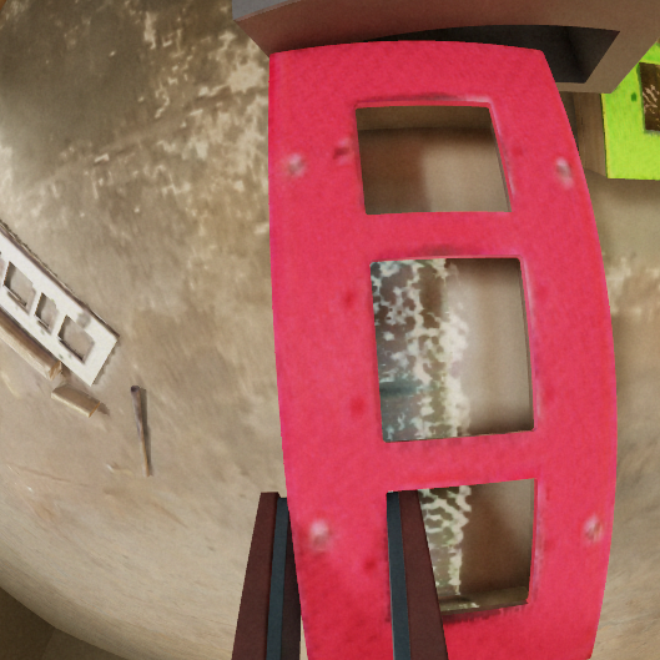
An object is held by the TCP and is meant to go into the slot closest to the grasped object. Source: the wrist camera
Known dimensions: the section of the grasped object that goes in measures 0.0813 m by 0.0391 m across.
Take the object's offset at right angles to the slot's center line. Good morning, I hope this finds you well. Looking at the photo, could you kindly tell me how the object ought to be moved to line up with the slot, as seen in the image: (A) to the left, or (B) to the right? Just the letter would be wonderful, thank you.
B
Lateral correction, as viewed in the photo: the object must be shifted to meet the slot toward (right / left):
Right
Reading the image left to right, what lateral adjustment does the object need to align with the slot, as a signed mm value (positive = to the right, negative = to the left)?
+27.5 mm
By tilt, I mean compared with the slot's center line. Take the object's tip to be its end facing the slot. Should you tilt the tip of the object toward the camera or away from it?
toward
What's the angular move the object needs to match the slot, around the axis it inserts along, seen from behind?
11 degrees counterclockwise
